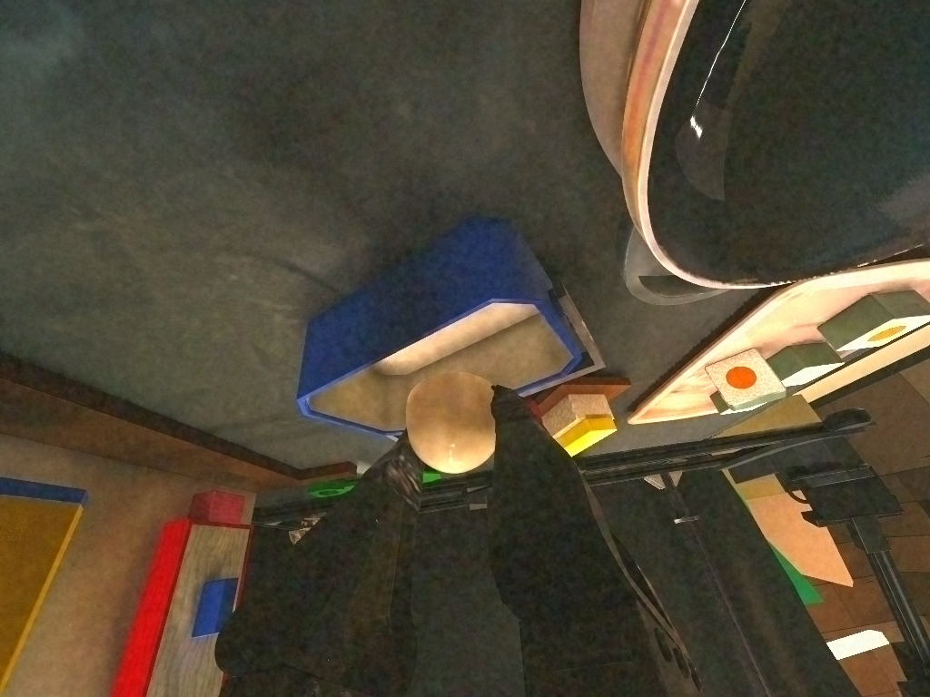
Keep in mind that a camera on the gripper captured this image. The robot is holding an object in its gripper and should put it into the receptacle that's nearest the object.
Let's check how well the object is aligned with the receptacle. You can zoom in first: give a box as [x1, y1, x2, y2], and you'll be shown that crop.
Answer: [70, 140, 610, 680]
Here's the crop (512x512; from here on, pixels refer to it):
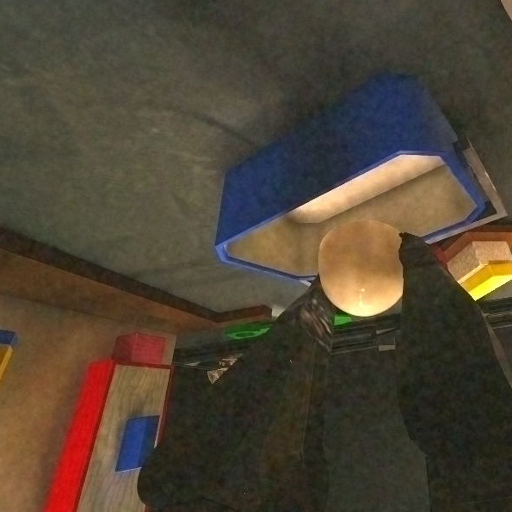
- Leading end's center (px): (364, 250)
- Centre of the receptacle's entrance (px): (349, 235)
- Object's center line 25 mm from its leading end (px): (365, 301)
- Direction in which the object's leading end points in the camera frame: [-0.04, -0.64, 0.76]
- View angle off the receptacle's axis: 63.7°
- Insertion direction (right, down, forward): [-0.14, -0.83, 0.54]
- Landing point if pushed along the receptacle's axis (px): (360, 224)
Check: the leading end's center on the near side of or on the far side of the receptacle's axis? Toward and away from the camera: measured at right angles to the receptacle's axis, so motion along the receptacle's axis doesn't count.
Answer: Near side
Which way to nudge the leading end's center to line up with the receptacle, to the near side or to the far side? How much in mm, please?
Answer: Far side, 9.8 mm
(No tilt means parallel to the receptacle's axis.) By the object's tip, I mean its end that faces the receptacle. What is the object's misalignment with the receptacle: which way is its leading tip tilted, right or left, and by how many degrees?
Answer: Right, 5.3 degrees
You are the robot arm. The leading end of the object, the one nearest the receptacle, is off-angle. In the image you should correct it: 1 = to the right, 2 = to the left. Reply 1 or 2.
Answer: 2
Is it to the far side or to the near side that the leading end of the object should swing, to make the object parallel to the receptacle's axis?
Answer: Near side
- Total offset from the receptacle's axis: 11.3 mm
